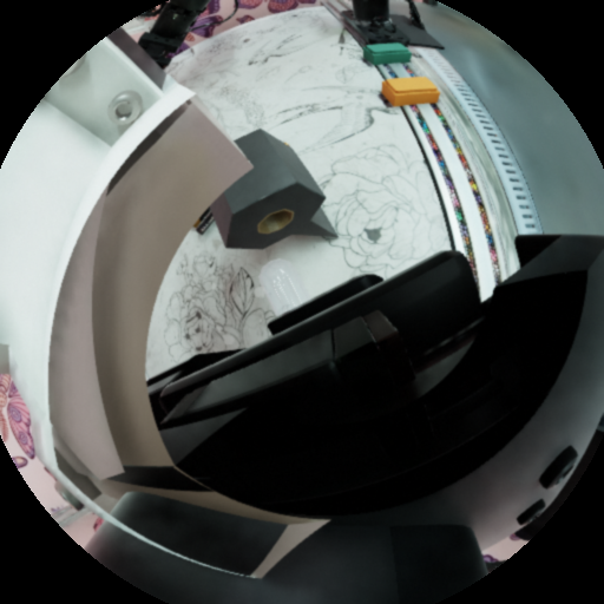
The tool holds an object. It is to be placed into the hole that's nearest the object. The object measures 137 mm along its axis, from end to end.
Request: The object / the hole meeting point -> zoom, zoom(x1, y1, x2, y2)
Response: zoom(170, 170, 320, 320)
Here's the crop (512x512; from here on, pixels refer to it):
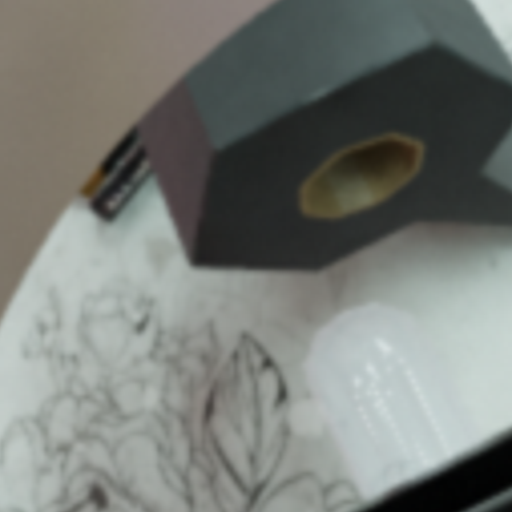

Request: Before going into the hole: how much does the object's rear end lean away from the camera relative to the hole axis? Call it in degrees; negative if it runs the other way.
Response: 6.9

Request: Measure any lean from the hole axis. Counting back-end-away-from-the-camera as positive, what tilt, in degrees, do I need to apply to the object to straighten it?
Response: -6.9 degrees

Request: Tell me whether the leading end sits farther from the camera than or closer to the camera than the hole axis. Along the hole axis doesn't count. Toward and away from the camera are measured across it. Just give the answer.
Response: Closer

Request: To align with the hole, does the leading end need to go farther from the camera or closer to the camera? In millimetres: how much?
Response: 6.4 mm farther

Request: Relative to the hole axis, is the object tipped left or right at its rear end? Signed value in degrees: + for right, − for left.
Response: 0.6

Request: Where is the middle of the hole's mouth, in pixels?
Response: (362, 178)

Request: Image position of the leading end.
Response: (344, 315)

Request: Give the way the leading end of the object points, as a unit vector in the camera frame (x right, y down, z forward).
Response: [-0.45, -0.89, -0.01]

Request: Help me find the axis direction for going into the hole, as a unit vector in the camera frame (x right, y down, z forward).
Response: [-0.44, -0.89, 0.11]

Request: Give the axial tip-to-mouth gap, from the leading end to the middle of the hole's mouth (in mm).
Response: 21.5

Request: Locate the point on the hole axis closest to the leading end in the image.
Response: (421, 292)

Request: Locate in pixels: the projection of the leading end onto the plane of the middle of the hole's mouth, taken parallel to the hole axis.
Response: (286, 194)

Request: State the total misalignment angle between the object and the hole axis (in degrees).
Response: 6.9
